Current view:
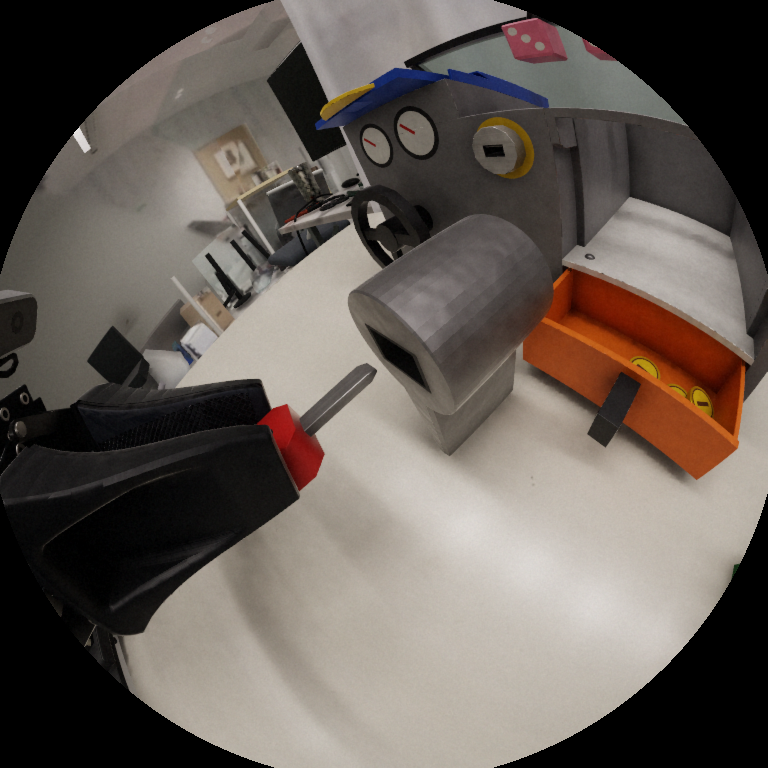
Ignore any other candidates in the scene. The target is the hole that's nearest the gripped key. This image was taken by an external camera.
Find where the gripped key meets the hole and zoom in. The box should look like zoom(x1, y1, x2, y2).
zoom(260, 220, 520, 480)
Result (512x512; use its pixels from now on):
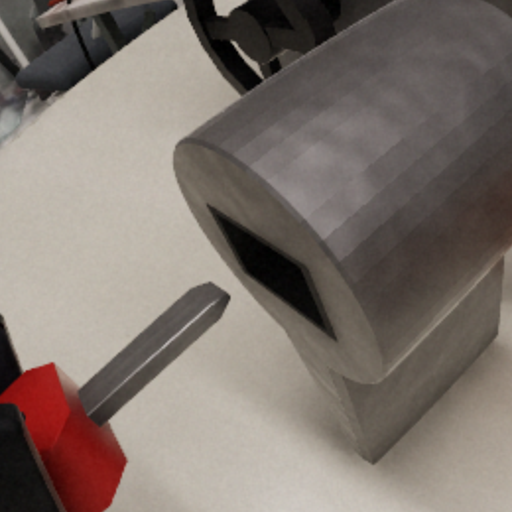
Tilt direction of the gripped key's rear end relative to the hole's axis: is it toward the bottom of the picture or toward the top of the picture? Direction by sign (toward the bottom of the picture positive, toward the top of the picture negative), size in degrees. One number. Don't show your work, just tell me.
1
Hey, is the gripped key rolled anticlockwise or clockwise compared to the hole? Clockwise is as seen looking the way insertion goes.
anticlockwise
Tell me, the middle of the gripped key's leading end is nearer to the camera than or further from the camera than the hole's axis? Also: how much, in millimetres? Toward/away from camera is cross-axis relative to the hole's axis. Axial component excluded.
0.5 mm further
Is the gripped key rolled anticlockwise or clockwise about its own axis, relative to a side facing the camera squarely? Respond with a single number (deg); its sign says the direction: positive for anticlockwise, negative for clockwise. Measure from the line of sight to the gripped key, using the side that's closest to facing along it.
-28
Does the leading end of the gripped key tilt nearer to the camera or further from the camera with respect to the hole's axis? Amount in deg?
1 degree nearer
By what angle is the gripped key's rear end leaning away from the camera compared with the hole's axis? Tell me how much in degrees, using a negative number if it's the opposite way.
1
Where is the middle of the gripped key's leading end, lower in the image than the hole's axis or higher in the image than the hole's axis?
higher
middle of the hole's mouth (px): (269, 270)
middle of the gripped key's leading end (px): (220, 288)
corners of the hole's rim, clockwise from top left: (215, 212), (299, 267), (327, 331), (247, 272)
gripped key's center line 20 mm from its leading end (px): (118, 381)
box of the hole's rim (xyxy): [215, 212, 327, 331]
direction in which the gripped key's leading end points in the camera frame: [0.73, -0.67, 0.13]
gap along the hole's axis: 7.3 mm
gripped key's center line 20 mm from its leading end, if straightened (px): (115, 378)
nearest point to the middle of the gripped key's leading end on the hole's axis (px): (232, 301)
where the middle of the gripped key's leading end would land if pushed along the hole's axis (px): (258, 257)
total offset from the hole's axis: 2.6 mm
